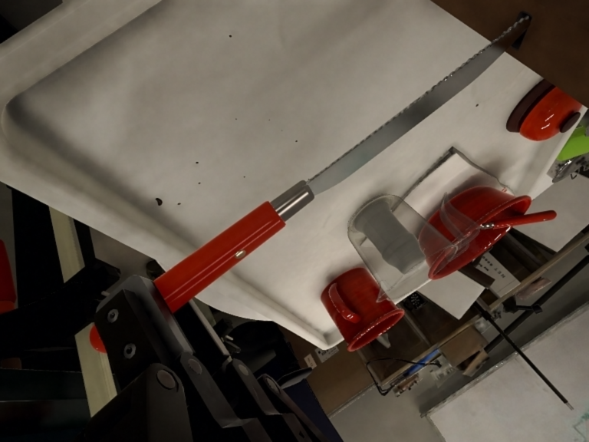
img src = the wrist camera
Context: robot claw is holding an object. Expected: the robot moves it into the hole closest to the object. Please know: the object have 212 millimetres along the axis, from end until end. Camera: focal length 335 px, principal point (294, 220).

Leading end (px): (529, 22)
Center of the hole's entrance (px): (519, 31)
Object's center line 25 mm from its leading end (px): (479, 60)
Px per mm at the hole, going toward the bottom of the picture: 2.3
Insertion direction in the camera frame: [0.80, -0.60, -0.06]
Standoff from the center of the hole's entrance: 4.2 mm
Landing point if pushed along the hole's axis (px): (538, 16)
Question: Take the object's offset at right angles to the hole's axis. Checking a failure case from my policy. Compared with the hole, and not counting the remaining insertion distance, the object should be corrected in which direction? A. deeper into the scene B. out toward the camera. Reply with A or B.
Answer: A
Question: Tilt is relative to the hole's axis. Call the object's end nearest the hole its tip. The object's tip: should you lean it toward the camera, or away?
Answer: toward
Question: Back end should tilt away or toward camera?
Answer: away
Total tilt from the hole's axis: 4 degrees
